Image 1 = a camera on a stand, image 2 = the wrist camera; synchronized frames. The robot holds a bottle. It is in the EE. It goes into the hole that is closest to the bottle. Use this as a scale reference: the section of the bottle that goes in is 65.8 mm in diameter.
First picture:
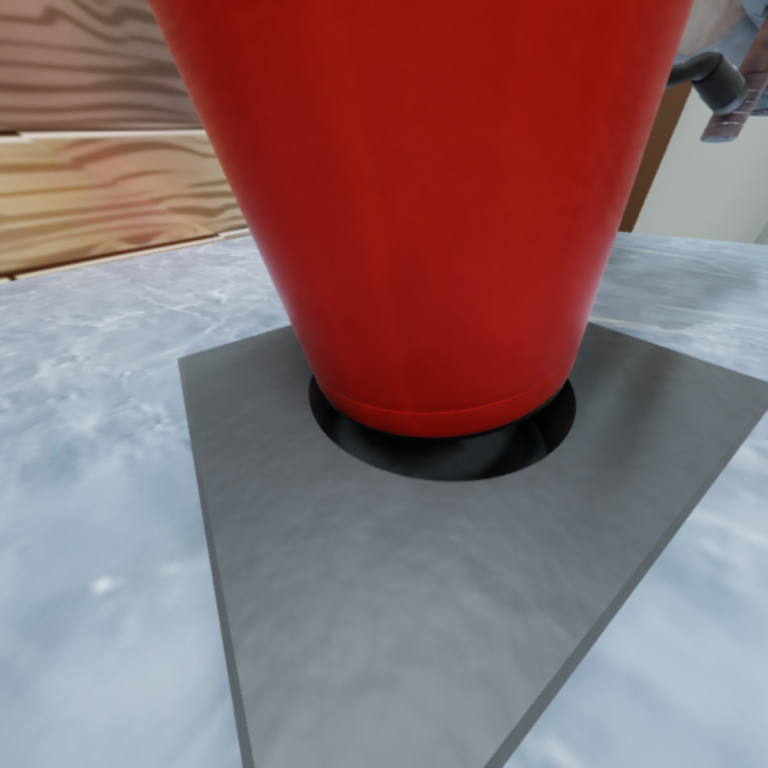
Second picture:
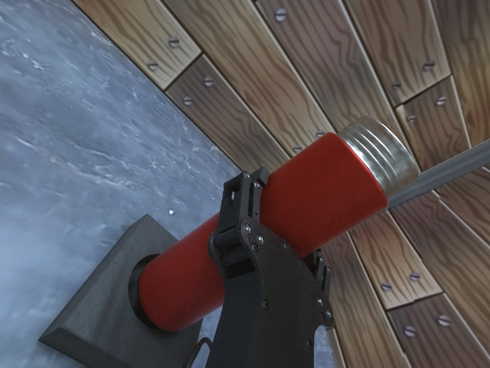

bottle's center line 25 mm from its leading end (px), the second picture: [187, 280]
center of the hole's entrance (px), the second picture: [162, 288]
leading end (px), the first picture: [433, 345]
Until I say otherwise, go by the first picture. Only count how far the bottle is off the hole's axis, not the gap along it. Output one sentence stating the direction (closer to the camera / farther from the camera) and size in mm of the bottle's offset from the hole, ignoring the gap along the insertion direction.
The bottle is 6.1 mm farther from the camera.
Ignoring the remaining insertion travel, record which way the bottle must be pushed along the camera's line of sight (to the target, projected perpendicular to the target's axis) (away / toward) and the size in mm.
Toward, 6.1 mm
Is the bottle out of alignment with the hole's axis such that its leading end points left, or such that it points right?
right
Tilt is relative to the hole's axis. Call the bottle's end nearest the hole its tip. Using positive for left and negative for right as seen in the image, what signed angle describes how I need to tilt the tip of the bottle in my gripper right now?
6°
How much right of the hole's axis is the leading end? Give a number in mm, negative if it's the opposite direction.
-0.5
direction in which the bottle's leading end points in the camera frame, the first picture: [0.17, 0.73, 0.66]
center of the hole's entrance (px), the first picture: [434, 373]
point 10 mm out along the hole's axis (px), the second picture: [169, 284]
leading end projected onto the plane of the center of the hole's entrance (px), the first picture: [433, 360]
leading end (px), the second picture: [168, 293]
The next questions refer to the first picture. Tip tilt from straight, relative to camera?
6° away from the camera.
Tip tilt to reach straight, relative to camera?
6° toward the camera.
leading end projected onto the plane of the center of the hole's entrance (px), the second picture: [164, 295]
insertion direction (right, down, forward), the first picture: [0.05, 0.79, 0.61]
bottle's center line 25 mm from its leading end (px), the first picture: [426, 253]
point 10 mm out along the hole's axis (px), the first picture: [436, 340]
